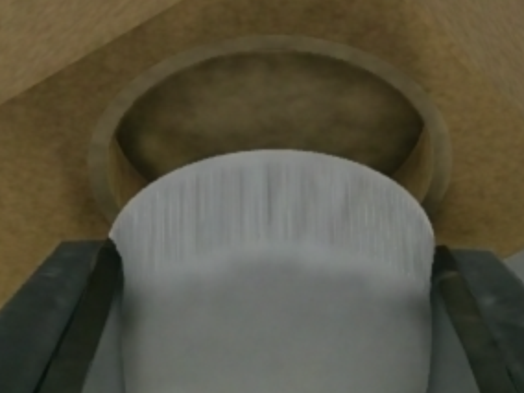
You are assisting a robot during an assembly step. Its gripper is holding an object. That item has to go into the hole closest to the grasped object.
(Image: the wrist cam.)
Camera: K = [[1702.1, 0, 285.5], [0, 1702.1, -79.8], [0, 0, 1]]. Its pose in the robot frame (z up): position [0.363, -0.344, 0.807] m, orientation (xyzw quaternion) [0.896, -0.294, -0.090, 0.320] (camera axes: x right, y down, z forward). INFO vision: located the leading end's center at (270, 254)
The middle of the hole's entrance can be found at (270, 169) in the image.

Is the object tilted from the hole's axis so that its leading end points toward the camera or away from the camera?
toward
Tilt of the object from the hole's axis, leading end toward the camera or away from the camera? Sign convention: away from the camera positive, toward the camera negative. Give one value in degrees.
-4
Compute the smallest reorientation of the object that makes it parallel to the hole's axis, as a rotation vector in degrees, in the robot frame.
[-3, 2, 0]
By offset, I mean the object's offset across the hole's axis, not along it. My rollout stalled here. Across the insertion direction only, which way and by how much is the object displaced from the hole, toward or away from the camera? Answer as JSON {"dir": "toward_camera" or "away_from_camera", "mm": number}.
{"dir": "away_from_camera", "mm": 2.4}
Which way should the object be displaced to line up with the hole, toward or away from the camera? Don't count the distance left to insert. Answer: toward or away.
toward
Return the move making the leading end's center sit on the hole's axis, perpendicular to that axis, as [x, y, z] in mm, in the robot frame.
[1.5, 1.9, 0.0]
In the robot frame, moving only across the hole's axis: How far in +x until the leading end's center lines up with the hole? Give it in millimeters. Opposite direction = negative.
1.5
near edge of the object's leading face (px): (267, 147)
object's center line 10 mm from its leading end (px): (273, 354)
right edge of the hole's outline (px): (433, 164)
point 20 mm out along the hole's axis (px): (275, 355)
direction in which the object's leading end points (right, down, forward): [-0.03, -0.68, 0.74]
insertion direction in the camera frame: [-0.03, -0.63, 0.78]
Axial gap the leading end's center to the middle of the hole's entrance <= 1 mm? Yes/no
no
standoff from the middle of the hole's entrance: 7.6 mm
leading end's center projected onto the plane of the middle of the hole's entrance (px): (269, 187)
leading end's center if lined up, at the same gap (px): (272, 235)
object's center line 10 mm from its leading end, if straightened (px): (273, 349)
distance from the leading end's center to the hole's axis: 2.4 mm
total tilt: 4°
